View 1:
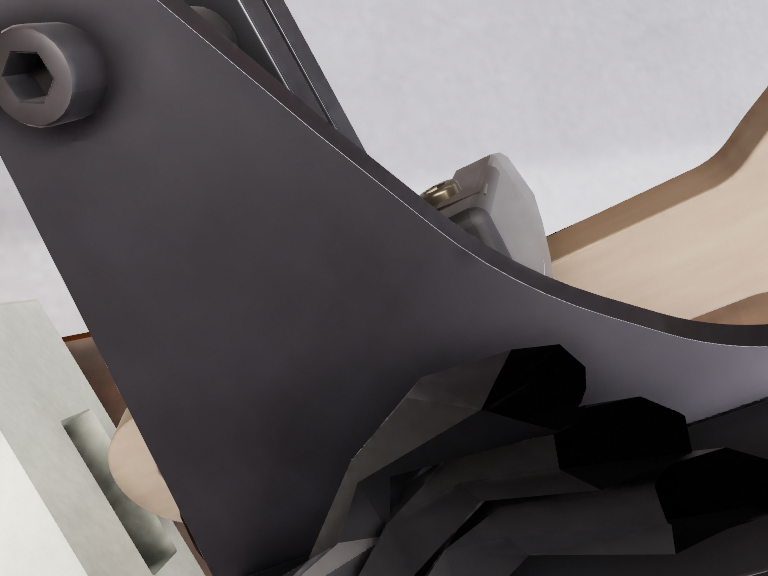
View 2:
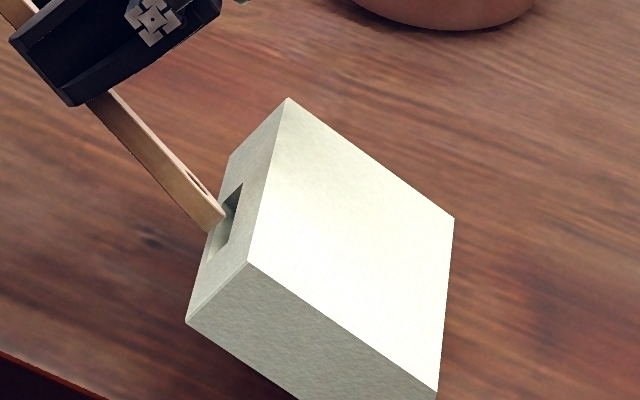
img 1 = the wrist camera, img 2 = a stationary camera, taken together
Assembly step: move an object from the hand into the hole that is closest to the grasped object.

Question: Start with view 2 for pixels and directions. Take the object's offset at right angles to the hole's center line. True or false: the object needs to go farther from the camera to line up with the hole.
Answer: False

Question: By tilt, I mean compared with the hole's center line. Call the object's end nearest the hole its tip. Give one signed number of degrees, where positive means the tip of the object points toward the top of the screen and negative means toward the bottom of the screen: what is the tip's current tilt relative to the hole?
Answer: -12

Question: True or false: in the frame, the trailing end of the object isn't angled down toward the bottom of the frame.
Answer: True

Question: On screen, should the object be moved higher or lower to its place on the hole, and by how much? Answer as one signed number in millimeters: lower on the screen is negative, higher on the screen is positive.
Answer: +2 mm

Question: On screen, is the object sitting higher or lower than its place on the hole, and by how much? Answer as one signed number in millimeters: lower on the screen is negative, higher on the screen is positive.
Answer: -2 mm
